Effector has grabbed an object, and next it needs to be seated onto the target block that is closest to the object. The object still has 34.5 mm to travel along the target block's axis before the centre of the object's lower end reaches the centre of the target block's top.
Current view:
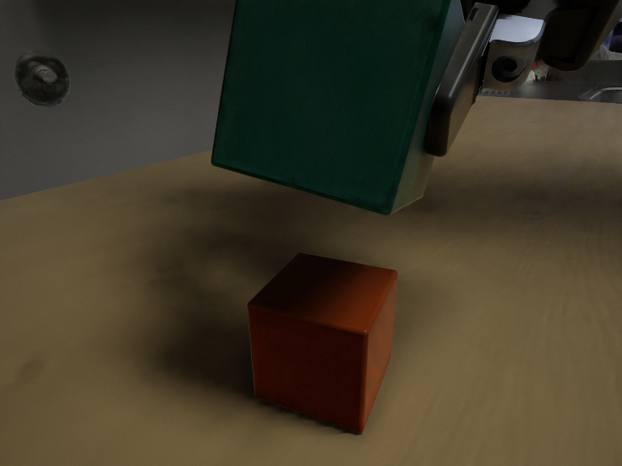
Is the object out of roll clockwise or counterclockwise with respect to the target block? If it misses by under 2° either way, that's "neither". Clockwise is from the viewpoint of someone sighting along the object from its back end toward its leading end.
neither
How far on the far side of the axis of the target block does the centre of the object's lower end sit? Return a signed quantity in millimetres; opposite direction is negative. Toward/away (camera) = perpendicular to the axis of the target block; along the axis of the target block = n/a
0
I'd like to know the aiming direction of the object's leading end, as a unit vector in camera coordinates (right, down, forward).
[-0.21, 0.94, 0.25]
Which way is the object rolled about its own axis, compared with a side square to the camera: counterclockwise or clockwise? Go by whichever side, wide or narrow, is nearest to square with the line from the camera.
Clockwise
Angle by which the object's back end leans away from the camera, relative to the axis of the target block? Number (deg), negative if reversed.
9
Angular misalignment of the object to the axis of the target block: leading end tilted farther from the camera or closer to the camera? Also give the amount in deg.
Closer, 9°
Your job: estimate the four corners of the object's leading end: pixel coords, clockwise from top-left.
(207, 165), (289, 163), (423, 199), (388, 217)
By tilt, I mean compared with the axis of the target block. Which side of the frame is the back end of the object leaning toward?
Right
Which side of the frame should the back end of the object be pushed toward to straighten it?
Left
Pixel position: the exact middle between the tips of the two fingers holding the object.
(335, 117)
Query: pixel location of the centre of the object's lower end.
(327, 184)
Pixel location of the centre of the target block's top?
(326, 284)
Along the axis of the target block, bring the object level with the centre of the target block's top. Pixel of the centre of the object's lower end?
(327, 284)
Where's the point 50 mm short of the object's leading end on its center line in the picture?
(367, 3)
